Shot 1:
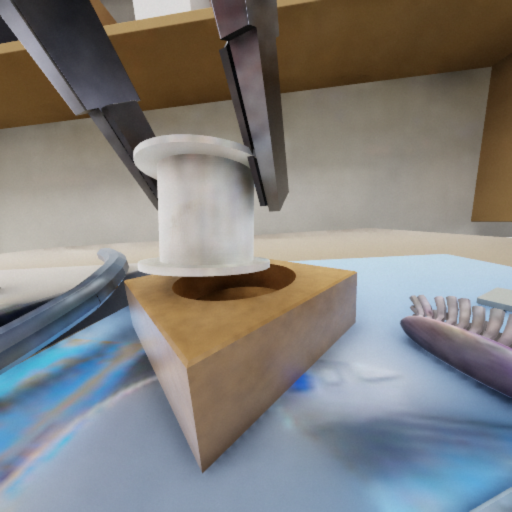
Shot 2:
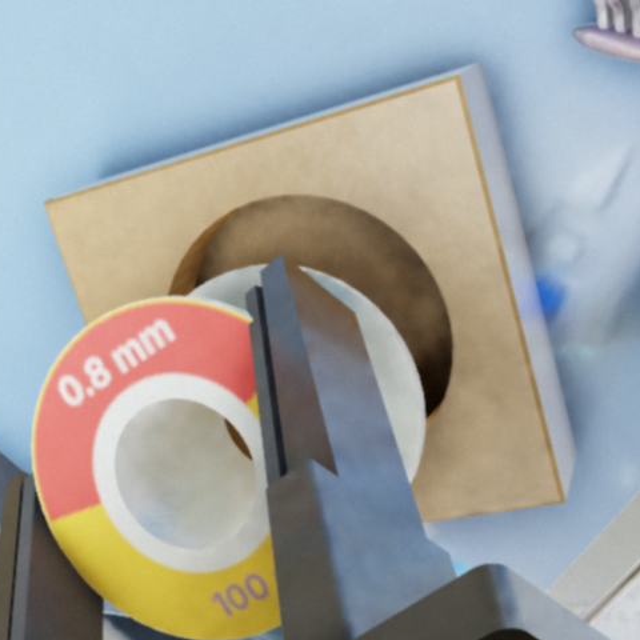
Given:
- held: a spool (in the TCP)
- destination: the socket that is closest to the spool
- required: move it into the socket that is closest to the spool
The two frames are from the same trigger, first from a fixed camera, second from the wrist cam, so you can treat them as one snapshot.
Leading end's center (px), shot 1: (209, 265)
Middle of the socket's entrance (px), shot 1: (235, 276)
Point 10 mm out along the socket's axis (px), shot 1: (233, 253)
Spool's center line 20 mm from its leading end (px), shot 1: (208, 215)
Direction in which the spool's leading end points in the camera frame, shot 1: [-0.01, 1.00, 0.08]
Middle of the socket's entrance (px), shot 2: (302, 344)
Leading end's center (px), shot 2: (279, 411)
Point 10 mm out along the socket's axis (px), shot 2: (284, 362)
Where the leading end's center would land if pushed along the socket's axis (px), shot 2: (290, 399)
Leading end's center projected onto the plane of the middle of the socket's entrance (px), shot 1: (211, 279)
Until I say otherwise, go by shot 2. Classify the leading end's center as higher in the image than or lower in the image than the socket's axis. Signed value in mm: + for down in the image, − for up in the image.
+10.3
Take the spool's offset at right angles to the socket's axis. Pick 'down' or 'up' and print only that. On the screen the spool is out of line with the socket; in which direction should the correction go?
up
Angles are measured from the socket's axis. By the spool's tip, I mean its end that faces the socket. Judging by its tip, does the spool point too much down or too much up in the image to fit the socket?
down
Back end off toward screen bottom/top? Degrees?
Toward screen top, 6°
